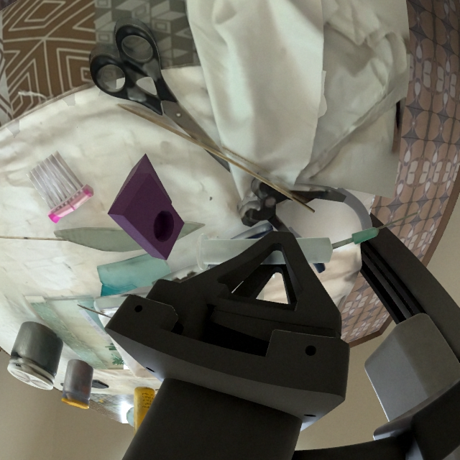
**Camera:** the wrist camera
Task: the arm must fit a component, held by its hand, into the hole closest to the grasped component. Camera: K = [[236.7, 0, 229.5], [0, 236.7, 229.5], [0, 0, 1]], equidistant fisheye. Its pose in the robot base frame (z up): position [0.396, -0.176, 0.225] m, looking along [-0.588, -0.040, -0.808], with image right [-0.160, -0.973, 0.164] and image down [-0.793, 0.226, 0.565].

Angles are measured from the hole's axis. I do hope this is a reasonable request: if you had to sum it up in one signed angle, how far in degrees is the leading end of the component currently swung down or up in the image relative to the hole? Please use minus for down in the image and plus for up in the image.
-9°
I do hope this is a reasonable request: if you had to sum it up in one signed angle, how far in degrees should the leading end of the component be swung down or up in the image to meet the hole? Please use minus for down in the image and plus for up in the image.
+9°
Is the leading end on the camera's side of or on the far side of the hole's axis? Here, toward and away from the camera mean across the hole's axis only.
camera's side
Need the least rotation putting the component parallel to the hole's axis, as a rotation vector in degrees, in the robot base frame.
[-14, 0, 1]
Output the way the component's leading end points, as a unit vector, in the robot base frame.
[0.01, 0.95, -0.31]
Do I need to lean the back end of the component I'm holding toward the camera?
Yes.
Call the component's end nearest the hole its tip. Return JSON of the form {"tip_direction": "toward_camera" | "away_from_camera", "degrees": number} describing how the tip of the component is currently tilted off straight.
{"tip_direction": "toward_camera", "degrees": 11}
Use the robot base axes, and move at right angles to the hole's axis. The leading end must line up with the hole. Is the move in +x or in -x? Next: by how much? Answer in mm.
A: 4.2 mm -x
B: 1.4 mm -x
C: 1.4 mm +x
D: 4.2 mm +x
D
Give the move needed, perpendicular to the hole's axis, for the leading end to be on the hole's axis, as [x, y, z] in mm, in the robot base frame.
[4.2, -8.3, -13.0]
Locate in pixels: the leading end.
(202, 251)
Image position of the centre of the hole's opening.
(164, 226)
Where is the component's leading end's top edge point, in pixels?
(202, 233)
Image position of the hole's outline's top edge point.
(167, 210)
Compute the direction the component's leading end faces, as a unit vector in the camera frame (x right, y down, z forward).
[-0.98, 0.03, 0.21]
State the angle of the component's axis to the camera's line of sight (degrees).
71°
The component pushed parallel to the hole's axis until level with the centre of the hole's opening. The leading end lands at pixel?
(154, 242)
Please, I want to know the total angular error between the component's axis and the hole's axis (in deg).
14°
